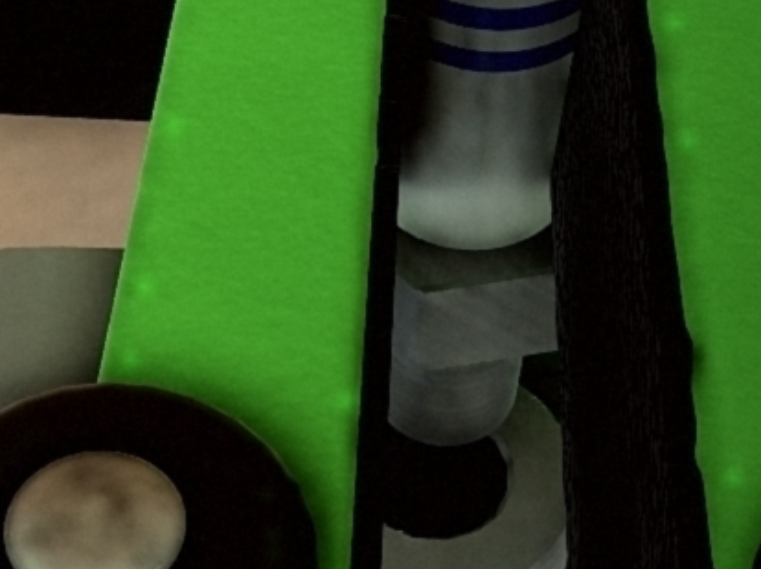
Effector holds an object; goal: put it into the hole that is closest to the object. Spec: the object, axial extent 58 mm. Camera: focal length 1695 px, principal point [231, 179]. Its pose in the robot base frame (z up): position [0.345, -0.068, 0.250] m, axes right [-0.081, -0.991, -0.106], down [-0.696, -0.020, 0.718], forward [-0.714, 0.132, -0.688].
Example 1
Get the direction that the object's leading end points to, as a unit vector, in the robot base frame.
[-0.99, 0.05, -0.12]

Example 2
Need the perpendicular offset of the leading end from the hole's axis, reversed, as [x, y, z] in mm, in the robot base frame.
[0.1, 0.5, 4.7]

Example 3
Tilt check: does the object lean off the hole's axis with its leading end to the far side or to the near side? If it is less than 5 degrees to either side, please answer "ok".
Far side

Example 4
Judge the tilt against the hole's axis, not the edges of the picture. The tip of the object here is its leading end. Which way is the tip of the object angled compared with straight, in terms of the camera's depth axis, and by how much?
Away from the camera, 8°

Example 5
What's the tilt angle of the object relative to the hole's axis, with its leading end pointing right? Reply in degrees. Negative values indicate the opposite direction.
-1

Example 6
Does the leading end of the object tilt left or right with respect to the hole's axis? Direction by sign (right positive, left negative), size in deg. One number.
-1

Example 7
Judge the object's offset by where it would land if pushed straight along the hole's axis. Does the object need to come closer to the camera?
Yes.

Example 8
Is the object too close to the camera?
No.

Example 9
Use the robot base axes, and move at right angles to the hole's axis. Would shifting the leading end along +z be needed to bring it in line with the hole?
Yes
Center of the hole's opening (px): [431, 470]
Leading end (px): [442, 384]
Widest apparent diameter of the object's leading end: 146 px
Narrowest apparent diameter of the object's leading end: 125 px
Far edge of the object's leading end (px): [448, 323]
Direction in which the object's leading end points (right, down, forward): [0.04, 0.60, 0.80]
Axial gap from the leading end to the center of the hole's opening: 0.35 cm
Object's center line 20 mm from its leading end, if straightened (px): [461, 178]
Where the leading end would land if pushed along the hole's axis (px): [440, 415]
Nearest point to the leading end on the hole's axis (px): [434, 439]
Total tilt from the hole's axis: 8 degrees
